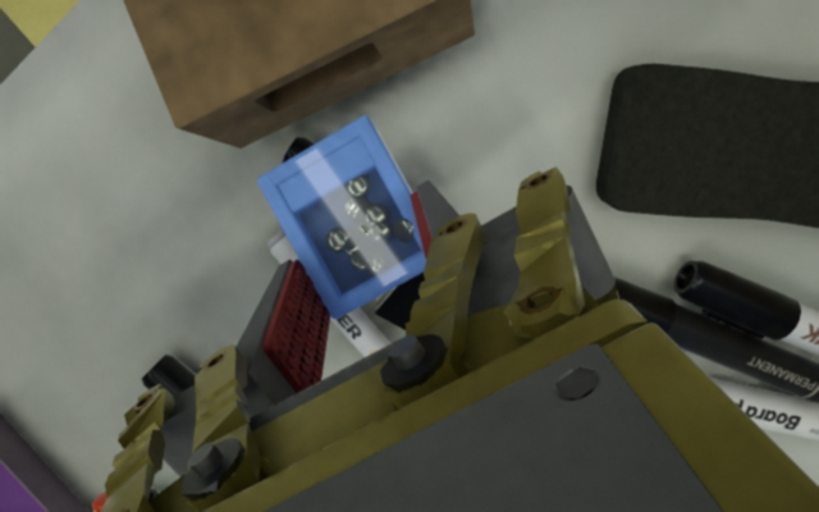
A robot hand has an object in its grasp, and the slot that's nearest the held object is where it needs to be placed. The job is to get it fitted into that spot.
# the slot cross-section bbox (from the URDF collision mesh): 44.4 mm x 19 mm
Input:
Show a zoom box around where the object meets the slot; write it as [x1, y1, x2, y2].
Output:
[80, 0, 510, 430]
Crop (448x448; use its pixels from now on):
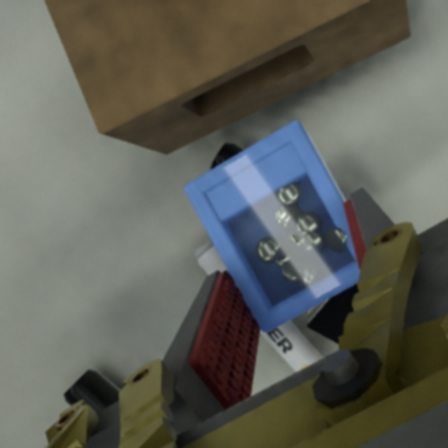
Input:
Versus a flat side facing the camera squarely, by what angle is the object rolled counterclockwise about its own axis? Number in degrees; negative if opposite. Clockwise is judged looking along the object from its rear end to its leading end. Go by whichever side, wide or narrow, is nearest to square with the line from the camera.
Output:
9
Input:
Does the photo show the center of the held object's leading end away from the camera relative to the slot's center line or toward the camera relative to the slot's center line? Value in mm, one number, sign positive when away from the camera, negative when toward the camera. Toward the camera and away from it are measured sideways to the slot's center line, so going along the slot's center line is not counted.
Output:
-0.2
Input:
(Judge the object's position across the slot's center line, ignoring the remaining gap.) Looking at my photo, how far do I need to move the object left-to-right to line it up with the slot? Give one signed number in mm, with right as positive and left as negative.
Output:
+10.5 mm
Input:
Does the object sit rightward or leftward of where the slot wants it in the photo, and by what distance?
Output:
Leftward, 10.5 mm
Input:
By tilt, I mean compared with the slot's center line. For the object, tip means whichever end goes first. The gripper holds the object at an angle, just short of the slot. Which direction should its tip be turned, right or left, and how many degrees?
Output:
Right, 6 degrees
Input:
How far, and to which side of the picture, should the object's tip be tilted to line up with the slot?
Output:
6° to the right
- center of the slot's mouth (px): (249, 82)
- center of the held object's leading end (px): (245, 156)
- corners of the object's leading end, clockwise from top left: (180, 185), (296, 117), (305, 128), (198, 190)
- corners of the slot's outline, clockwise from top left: (178, 105), (303, 43), (315, 61), (201, 117)
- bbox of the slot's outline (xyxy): [178, 43, 315, 117]
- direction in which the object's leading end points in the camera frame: [-0.48, -0.88, 0.02]
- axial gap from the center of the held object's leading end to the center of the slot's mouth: 22.1 mm
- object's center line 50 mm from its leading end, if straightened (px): (303, 297)
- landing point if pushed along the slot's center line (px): (219, 94)
